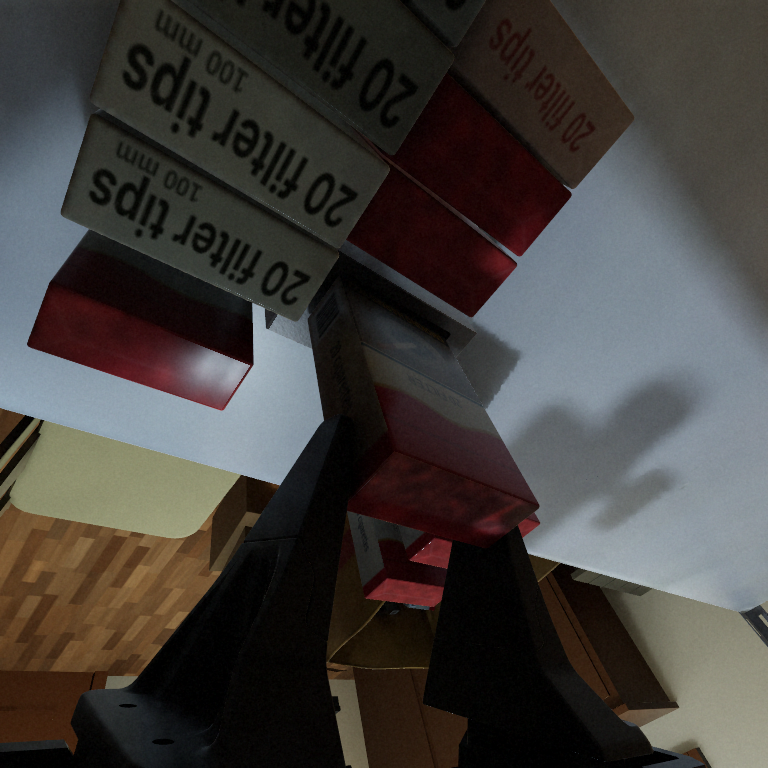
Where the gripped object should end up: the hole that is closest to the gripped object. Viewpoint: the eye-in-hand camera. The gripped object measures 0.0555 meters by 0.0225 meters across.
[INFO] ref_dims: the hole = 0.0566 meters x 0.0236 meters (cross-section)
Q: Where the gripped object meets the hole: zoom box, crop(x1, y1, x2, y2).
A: crop(90, 150, 520, 580)
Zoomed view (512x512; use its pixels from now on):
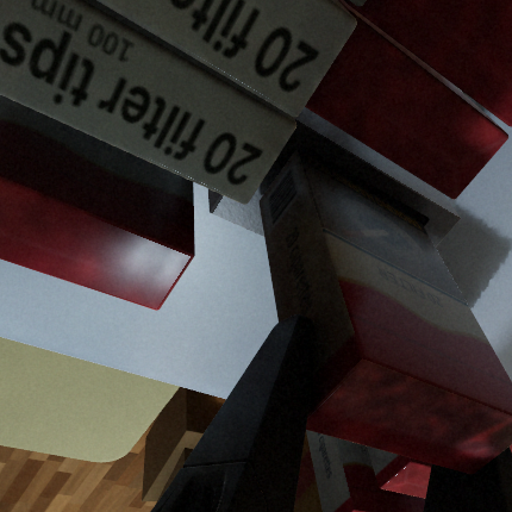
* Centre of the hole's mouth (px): (352,211)
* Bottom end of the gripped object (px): (344,213)
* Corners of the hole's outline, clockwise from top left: (303,145), (430,218), (391,265), (264,203)
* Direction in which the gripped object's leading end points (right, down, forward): [-0.21, -0.63, 0.75]
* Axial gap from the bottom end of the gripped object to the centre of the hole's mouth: 2.8 mm
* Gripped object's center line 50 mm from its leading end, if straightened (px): (386,310)
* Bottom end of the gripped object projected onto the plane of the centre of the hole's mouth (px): (342,208)
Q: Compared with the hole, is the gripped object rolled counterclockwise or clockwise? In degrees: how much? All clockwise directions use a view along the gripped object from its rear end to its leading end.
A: Clockwise, 2 deg
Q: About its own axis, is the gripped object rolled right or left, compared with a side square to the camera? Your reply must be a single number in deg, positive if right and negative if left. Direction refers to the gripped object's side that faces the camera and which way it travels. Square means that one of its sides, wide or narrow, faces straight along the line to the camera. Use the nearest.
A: -34
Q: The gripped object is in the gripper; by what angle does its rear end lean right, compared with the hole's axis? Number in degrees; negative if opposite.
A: -1
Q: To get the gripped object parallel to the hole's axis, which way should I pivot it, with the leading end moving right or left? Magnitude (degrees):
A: Left, 1 deg
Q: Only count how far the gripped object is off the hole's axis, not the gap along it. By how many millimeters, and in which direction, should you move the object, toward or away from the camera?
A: 2.6 mm away from the camera
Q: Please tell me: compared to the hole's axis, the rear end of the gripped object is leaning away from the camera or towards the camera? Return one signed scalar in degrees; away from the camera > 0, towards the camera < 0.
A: 0
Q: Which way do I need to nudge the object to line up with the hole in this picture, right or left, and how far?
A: Right, 2.5 mm
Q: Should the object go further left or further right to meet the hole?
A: right
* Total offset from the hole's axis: 3.6 mm
